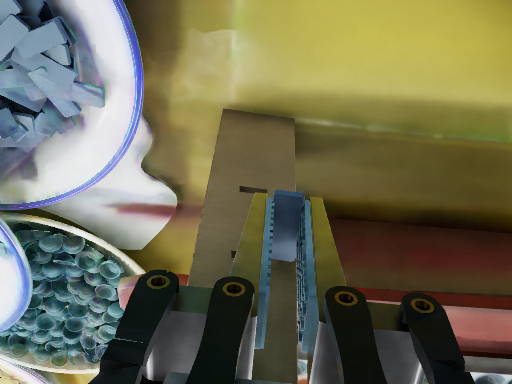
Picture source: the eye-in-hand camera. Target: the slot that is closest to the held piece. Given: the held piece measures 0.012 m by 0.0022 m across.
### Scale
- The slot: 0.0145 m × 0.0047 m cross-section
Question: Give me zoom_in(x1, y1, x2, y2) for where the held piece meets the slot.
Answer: zoom_in(220, 140, 390, 310)
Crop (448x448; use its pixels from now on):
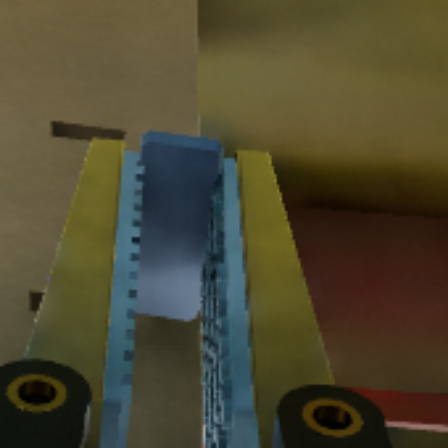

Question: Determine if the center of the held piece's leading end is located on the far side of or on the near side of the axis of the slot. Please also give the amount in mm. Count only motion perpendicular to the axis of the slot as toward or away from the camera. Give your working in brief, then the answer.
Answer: Leading end at [160, 313], slot at [72, 306]
Gap along the axis ≈ 7.7 mm
Pushed straight in, it lands at [152, 347]
Its miss has a component of 23.8 px to the near side
Scale that way ≈ 4.43 px/mm
Offset = 23.8 / 4.43 = 5.4 mm
So: near side, 5.4 mm

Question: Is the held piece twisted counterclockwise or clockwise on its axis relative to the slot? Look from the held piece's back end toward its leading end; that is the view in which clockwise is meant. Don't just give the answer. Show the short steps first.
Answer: Across its leading end, its midline runs from [123, 308] to [197, 319]
Matched to the slot, that would run from [123, 310] to [198, 316]
So it's rolled about 6° clockwise
So: clockwise

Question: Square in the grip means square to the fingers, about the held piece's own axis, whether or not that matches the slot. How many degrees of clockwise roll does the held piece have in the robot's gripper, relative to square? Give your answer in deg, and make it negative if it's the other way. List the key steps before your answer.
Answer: Across its leading end, its midline runs from [123, 308] to [197, 319]
Square in the fingers, that would run from [123, 310] to [198, 317]
So it's rolled about 4° clockwise
So: 4
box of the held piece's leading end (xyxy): [124, 303, 197, 322]
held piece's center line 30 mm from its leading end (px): [179, 163]
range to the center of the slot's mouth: 23.1 cm
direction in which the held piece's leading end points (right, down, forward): [-0.06, 0.80, 0.60]
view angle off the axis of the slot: 45 degrees
